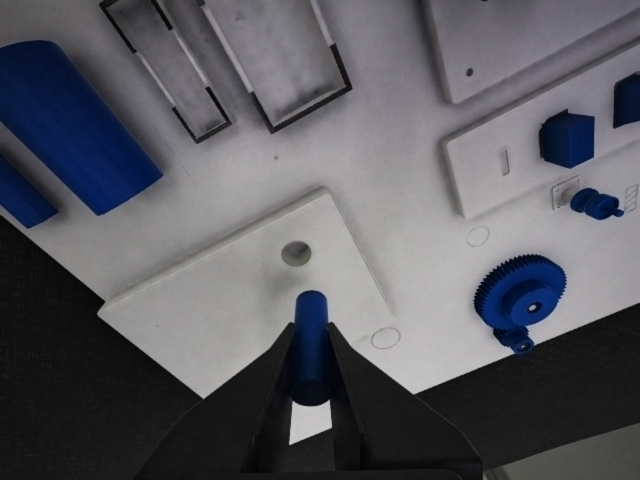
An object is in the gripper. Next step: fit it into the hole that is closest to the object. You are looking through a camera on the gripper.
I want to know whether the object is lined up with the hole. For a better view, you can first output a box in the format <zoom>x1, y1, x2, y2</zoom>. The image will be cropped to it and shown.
<zoom>210, 210, 410, 410</zoom>
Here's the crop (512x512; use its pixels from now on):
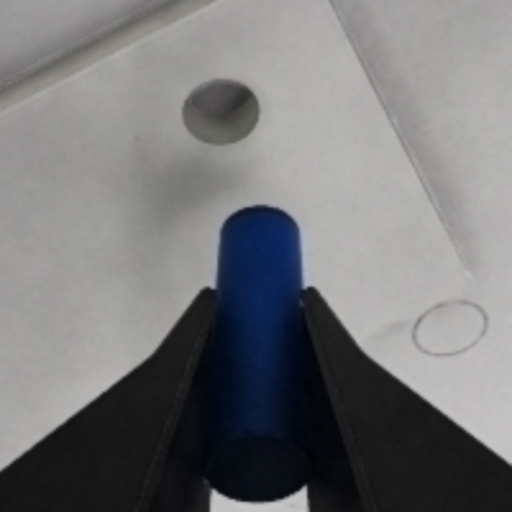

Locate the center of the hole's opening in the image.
(221, 113)

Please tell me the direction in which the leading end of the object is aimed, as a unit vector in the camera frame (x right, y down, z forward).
[-0.03, -0.48, 0.88]

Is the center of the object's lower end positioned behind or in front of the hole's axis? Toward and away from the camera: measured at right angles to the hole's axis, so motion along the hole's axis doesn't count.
behind

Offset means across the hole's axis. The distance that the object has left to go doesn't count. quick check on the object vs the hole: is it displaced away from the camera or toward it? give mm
away from the camera, 13.7 mm

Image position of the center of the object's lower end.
(260, 236)

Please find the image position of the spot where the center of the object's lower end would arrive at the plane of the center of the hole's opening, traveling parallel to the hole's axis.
(249, 161)

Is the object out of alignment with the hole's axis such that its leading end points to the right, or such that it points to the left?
right

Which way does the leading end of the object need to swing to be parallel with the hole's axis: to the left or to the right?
left
